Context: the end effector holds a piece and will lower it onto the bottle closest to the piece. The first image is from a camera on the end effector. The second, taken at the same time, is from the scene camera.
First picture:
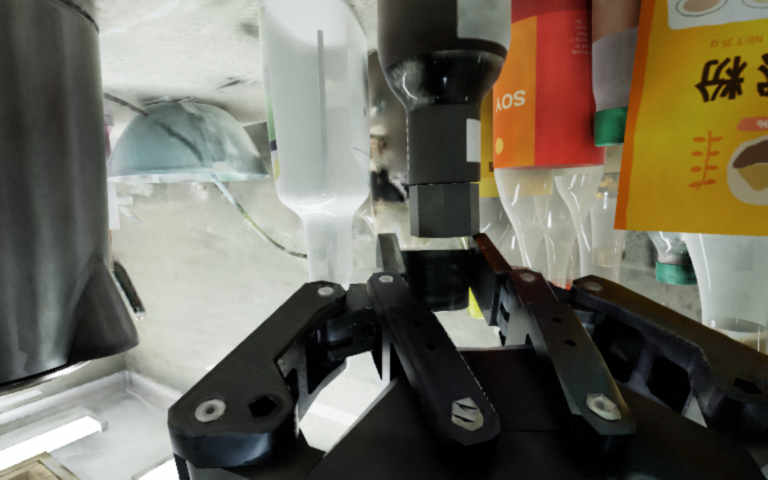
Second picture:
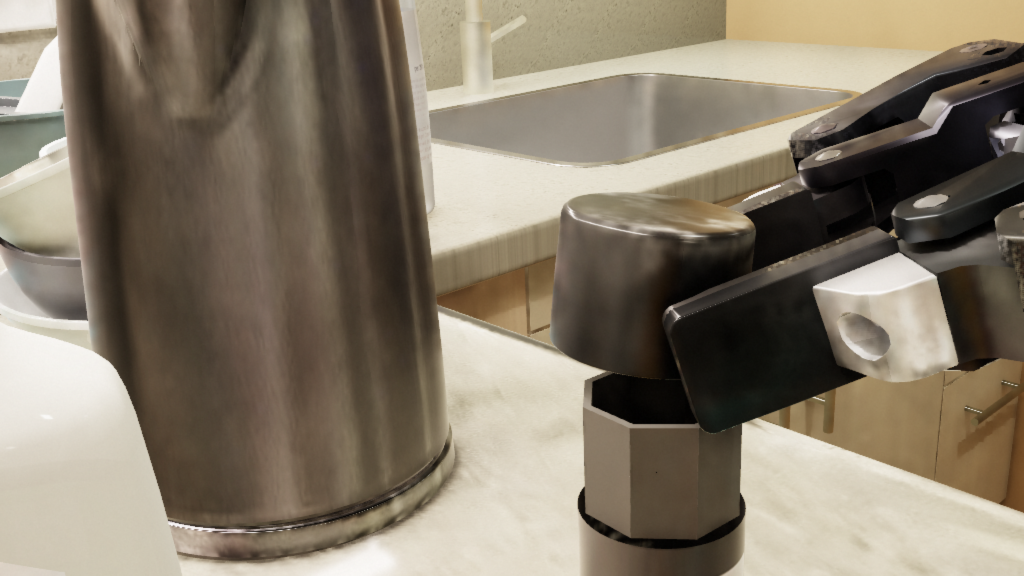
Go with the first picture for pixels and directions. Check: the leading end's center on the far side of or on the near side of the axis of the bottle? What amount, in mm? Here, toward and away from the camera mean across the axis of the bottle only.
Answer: 0 mm
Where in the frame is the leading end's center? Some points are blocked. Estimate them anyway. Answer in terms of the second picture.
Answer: [644, 345]
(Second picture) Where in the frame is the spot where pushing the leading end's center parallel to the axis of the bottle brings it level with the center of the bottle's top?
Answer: [644, 378]
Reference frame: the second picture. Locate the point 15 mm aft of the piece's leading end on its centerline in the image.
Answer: [653, 264]
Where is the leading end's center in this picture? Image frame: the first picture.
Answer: [429, 249]
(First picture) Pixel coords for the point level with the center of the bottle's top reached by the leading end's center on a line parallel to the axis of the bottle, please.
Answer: [428, 234]
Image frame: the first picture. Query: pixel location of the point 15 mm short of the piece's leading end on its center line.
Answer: [429, 285]
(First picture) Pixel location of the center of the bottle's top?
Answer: [444, 234]
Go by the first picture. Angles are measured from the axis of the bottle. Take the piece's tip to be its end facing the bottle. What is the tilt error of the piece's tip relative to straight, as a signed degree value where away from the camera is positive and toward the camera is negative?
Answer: +7°
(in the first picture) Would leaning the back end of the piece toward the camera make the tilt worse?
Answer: Yes
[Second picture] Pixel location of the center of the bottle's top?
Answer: [660, 393]
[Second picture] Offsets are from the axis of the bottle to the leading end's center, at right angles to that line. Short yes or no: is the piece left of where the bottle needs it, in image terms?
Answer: Yes
